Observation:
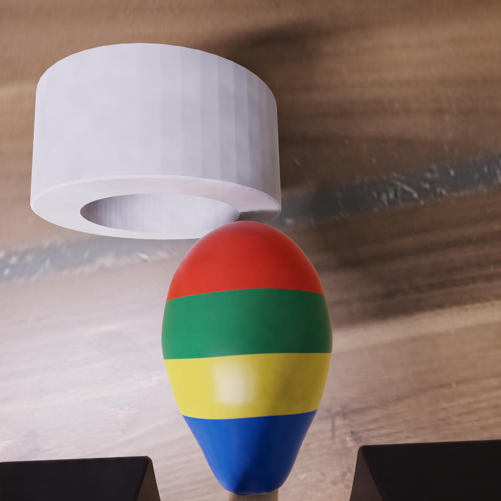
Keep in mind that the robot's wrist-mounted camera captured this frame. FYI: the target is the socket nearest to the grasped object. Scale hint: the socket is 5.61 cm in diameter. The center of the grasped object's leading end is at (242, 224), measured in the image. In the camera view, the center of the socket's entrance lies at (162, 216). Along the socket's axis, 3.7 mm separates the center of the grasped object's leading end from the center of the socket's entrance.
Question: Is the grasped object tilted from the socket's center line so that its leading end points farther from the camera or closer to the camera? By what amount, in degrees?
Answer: farther, 6°
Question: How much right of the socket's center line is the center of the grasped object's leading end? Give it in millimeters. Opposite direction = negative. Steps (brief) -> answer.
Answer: Leading end at (242, 224), socket at (162, 216)
Gap along the axis ≈ 3.7 mm
Pushed straight in, it lands at (242, 214)
Its miss has a component of 79.9 px right
Scale that way ≈ 2.76 px/mm
Offset = 79.9 / 2.76 = 28.9 mm
=> 28.9
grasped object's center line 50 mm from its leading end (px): (248, 365)
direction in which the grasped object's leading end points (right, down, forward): [-0.05, -0.96, 0.27]
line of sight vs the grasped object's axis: 71°
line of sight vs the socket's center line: 76°
